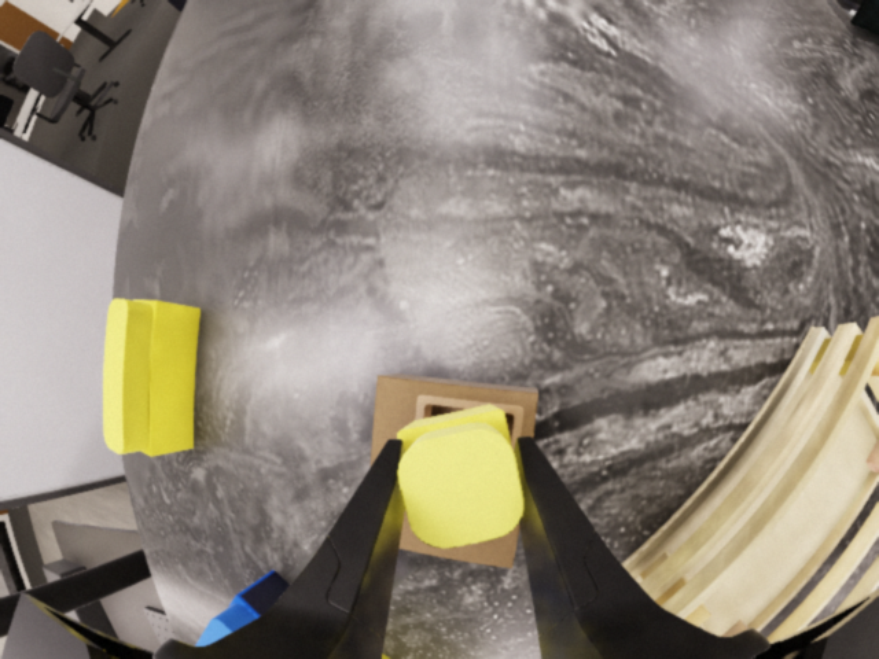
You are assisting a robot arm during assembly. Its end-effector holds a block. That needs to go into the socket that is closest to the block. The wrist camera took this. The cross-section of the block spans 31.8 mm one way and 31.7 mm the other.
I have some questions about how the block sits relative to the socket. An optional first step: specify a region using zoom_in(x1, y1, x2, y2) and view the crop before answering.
zoom_in(310, 320, 560, 570)
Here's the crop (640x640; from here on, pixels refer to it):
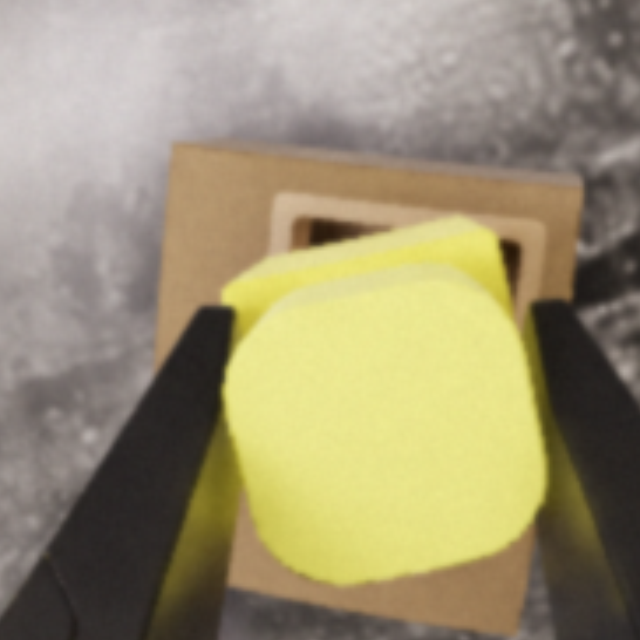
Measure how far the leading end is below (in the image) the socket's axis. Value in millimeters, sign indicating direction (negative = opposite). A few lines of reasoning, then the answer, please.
Leading end at (385, 338), socket at (393, 341)
Gap along the axis ≈ 6.4 mm
Pushed straight in, it lands at (393, 329)
Its miss has a component of 11.8 px up in the image
Scale that way ≈ 6.13 px/mm
Offset = 11.8 / 6.13 = 1.9 mm
Final answer: -1.9
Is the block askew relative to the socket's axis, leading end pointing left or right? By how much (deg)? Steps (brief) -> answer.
Leading end at (385, 338)
50 mm back along its center line: (386, 418)
If it were straight, that would be at (298, 449)
The difference has a component of 86.6 px right
At about 9.78 px/mm, that's 86.6 / 9.78 = 8.9 mm
Its rear end leans asin(8.9 / 50) = 10° that way, so its leading end points left
Final answer: 10° left
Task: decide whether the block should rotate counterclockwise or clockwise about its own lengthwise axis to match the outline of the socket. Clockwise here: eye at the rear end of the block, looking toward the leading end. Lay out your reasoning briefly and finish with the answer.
Across its leading end, its midline runs from (282, 360) to (489, 315)
Matched to the socket, that would run from (280, 326) to (490, 348)
So it's rolled about 19° counterclockwise
Final answer: Clockwise
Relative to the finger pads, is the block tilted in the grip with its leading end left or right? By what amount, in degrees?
1° right
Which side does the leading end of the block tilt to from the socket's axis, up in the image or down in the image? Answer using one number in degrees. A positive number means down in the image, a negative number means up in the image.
4
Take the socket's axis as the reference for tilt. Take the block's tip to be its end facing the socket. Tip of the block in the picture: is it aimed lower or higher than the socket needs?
lower
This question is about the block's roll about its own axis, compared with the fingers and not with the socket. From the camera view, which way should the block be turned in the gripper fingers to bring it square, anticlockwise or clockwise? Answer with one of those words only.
clockwise
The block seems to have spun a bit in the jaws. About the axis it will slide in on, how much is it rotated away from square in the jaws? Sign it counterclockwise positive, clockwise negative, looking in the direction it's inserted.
11°
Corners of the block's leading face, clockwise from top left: (259, 258), (466, 213), (510, 413), (305, 457)
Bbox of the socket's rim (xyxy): [272, 214, 523, 463]
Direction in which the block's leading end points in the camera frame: [0.05, 0.16, 0.99]
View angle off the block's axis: 9°
